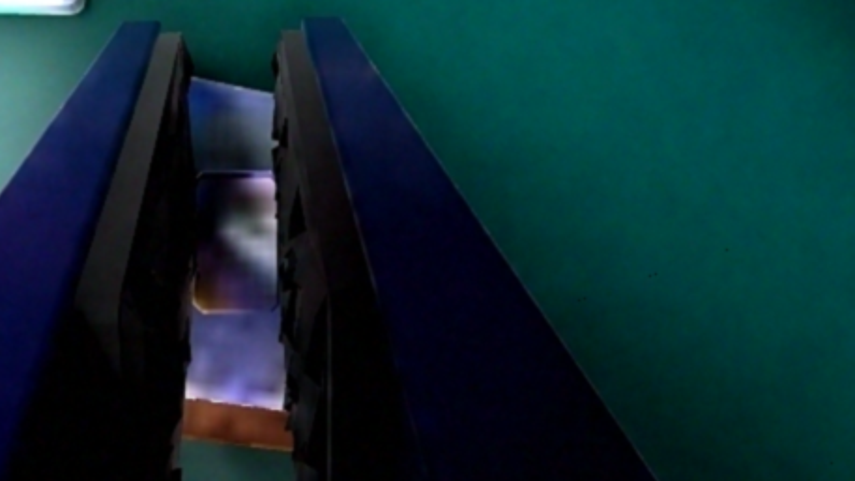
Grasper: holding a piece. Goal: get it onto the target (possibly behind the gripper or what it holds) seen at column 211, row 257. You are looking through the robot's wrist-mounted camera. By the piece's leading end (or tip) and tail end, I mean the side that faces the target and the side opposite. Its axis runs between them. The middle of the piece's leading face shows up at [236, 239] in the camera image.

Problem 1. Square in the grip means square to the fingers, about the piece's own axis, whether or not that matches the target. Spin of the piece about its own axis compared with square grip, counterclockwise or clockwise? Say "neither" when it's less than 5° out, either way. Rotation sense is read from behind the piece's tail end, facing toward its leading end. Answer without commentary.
neither
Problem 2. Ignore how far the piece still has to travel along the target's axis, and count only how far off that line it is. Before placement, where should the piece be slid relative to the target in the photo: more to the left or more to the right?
It should be slid more to the left.
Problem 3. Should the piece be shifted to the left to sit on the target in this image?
Yes
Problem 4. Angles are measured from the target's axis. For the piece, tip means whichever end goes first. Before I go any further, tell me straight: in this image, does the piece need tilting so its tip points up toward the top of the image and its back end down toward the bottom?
No
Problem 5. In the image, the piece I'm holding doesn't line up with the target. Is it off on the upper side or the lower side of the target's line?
upper
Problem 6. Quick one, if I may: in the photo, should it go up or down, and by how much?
Down, 2 mm
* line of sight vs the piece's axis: 9.8°
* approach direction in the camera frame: [-0.03, 0.09, 1.00]
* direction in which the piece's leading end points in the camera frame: [0.02, -0.04, 1.00]
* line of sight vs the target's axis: 3.6°
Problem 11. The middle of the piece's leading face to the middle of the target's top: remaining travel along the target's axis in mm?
Unclear when looking along the axis: roughly 4 to 15 mm. A side view would help.
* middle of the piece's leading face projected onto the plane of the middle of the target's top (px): [233, 236]
